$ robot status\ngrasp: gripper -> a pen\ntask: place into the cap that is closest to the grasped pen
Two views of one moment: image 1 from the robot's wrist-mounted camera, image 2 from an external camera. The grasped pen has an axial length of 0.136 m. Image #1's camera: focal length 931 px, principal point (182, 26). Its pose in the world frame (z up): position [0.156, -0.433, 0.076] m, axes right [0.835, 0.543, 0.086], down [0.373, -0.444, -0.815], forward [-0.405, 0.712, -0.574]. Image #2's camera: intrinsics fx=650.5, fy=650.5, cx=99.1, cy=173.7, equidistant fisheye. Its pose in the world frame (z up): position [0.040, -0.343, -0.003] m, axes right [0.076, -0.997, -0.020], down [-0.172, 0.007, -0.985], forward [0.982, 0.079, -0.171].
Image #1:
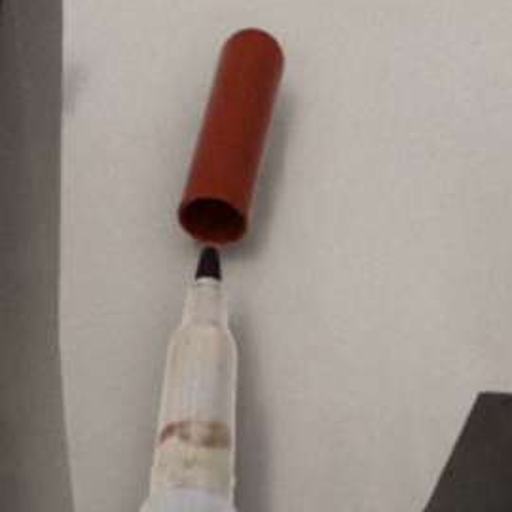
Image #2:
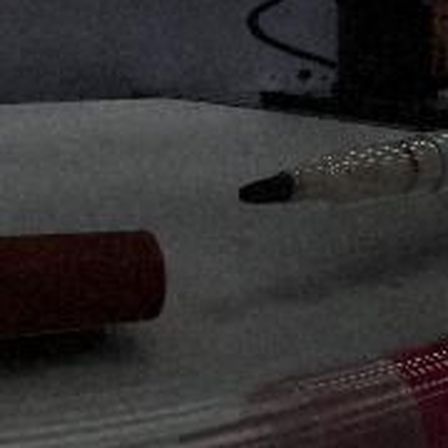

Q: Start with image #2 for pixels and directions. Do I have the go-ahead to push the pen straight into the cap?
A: Not yet. Tilt the pen's tail end 5° toward the bottom of the picture and 6° toward the viewer, pivoting on its leading end. Move the pen 8.8 mm toward the bottom of the picture. Then slide it straight in.
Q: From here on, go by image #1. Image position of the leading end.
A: (210, 247)
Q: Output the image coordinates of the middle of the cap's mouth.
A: (212, 221)
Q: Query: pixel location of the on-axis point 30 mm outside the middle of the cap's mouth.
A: (167, 398)
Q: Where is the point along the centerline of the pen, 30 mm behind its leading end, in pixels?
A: (194, 454)
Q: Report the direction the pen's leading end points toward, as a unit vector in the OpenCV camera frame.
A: [0.08, -0.55, 0.83]
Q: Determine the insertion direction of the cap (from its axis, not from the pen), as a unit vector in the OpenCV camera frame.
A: [0.21, -0.57, 0.79]
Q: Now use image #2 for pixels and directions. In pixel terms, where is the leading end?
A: (239, 195)
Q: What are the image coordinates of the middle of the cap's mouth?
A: (149, 274)
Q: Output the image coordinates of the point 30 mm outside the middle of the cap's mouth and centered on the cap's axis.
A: (349, 252)
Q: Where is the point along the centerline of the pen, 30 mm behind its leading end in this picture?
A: (395, 169)
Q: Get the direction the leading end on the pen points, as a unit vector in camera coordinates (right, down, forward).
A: [-0.91, 0.11, -0.39]
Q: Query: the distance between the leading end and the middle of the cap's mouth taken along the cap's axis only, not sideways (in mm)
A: 12.4 mm
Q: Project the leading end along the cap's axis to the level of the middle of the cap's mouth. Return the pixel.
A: (147, 200)
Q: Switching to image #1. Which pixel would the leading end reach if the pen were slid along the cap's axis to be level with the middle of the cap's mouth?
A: (226, 182)
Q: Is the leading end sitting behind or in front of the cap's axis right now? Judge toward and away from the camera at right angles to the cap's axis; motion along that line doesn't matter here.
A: In front
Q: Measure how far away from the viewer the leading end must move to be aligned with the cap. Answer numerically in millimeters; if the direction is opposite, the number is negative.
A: 8.9
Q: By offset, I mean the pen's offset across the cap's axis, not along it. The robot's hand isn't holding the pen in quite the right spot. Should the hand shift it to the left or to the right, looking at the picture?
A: It should shift it to the left.
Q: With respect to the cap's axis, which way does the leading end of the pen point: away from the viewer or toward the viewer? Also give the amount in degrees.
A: Away, 4°
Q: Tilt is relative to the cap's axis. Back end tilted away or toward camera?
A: toward
